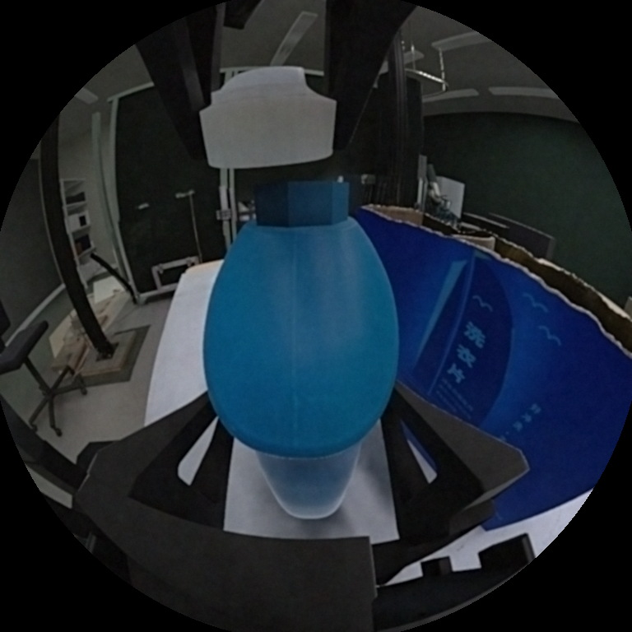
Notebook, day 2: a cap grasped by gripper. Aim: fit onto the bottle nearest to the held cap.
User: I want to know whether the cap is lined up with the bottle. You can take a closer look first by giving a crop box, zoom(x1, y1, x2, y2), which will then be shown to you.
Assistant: zoom(140, 40, 420, 320)
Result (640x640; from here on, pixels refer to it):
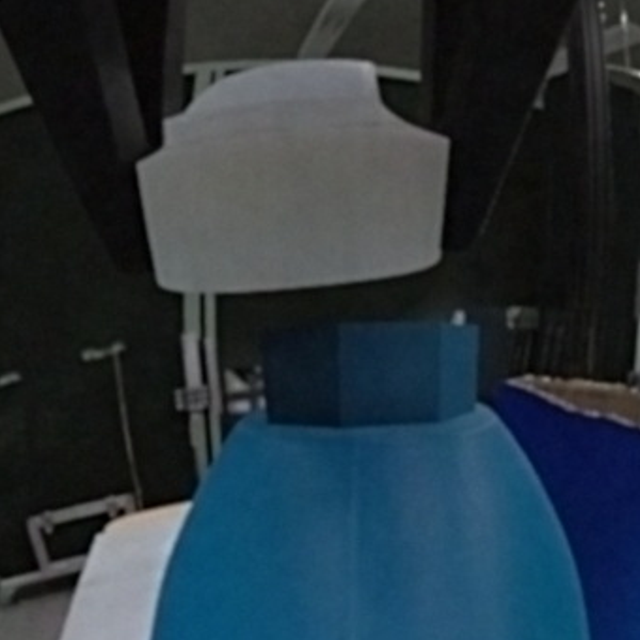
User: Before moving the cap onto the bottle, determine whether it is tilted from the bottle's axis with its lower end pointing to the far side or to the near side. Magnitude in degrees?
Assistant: Far side, 20°
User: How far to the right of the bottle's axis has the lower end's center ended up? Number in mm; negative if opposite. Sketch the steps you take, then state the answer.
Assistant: Lower end at [298, 254], bottle at [364, 324]
Gap along the axis ≈ 8.8 mm
Pushed straight on, it lands at [300, 327]
Its miss has a component of 63.8 px left
Scale that way ≈ 8.59 px/mm
Offset = 63.8 / 8.59 = 7.4 mm
Answer: -7.4
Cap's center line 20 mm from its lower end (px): [293, 89]
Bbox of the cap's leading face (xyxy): [158, 232, 439, 294]
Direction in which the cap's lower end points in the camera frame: [-0.04, 0.59, 0.81]
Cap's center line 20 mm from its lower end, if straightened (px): [297, 104]
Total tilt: 20°
